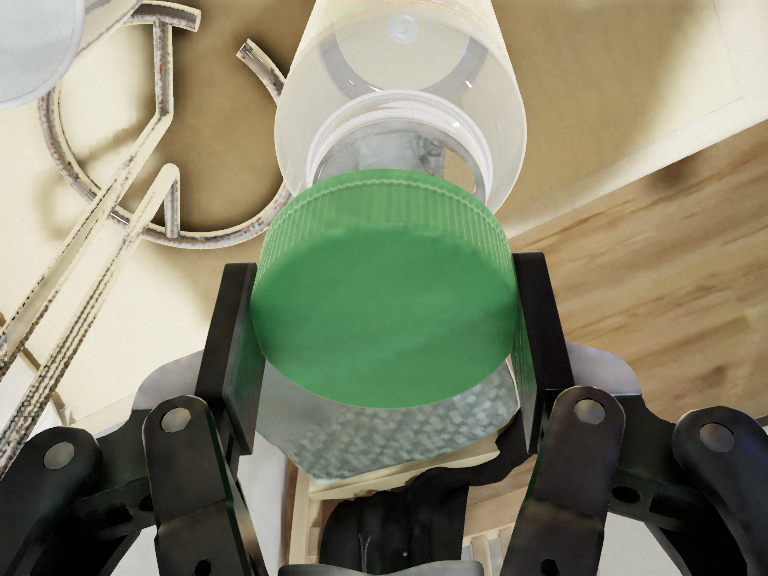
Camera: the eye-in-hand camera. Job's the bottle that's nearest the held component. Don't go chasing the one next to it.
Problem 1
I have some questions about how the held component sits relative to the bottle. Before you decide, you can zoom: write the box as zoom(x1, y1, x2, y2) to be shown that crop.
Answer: zoom(170, 0, 590, 420)
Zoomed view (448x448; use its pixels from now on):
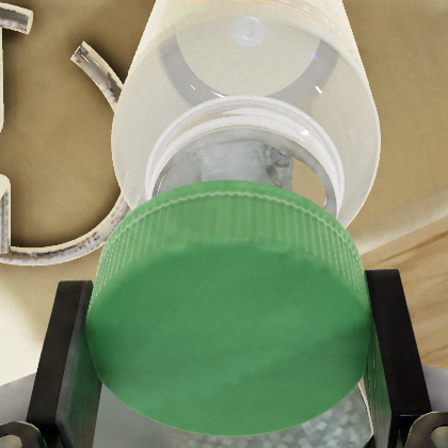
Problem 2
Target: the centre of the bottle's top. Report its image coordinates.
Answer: (243, 215)
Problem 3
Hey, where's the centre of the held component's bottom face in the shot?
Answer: (230, 290)
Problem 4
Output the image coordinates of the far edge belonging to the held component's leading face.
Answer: (227, 376)
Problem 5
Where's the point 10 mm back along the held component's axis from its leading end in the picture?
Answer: (229, 322)
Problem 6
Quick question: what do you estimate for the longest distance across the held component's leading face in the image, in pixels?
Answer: 266
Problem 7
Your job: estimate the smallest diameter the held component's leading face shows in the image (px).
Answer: 197
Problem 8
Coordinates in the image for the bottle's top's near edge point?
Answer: (247, 126)
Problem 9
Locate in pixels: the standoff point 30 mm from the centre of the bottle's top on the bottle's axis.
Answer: (241, 285)
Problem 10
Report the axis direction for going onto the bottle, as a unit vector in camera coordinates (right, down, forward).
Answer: [0.03, -0.63, 0.77]
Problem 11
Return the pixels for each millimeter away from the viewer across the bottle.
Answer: 3.3
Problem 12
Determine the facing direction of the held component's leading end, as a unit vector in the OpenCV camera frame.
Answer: [0.02, -0.69, 0.72]
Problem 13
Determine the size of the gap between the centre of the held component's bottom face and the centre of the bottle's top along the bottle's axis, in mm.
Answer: 32.9
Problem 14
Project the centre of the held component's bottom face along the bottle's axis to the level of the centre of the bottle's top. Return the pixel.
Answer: (234, 212)
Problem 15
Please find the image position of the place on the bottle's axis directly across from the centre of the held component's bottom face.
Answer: (241, 293)
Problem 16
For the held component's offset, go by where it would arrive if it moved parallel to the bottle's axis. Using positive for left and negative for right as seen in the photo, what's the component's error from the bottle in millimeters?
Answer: +2.4 mm
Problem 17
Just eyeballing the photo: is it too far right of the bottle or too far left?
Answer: It's too far left.
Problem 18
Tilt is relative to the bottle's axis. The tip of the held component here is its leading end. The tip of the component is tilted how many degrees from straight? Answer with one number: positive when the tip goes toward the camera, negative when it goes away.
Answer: +5°
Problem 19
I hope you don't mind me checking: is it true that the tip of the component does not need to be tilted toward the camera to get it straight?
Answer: Yes
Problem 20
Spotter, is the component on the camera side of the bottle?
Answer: Yes
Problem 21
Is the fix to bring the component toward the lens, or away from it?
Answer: Away from the lens, 0.7 mm.
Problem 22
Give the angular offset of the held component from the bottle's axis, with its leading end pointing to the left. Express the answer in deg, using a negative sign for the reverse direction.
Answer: 1
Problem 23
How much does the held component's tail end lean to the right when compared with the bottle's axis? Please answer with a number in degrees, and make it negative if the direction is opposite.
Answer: 1
